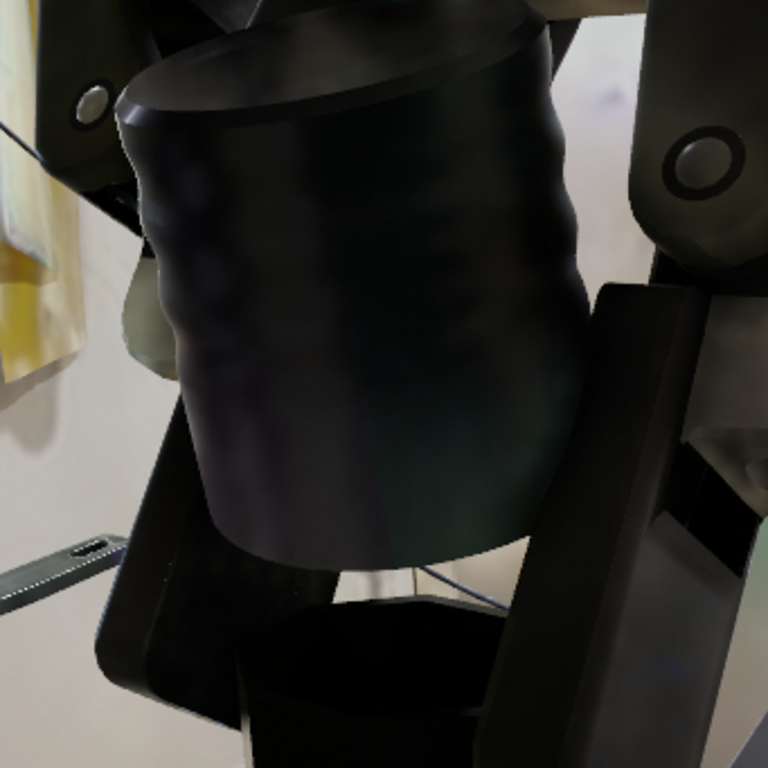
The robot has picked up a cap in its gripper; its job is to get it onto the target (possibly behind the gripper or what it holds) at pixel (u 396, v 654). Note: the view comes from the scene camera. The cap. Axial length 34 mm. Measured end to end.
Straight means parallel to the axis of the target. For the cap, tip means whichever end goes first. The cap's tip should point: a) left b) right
a

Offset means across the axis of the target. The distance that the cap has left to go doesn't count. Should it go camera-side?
Yes.

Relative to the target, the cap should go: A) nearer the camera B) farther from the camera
A

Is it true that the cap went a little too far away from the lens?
Yes

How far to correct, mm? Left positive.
1.5 mm

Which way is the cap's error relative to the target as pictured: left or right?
Right

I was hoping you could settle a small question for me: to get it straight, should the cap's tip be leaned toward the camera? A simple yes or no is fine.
Yes

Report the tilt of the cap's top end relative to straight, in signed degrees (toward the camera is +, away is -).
+9.2°

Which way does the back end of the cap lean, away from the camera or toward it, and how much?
Toward the camera, 9.2 degrees.
